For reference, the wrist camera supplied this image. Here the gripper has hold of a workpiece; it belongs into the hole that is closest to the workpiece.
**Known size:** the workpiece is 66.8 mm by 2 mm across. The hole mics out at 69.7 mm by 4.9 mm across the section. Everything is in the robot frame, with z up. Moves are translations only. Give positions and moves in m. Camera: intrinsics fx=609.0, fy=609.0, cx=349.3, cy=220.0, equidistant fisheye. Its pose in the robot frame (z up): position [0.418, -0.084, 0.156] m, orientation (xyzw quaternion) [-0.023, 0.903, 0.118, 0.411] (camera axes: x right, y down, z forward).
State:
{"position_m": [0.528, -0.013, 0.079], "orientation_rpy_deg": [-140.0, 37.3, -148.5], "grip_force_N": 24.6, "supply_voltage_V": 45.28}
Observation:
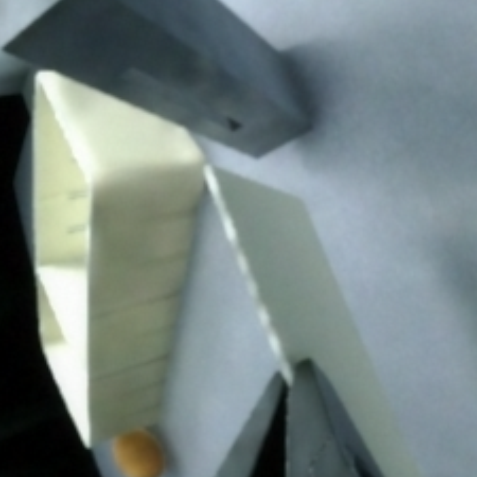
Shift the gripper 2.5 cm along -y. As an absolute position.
[0.528, -0.038, 0.079]
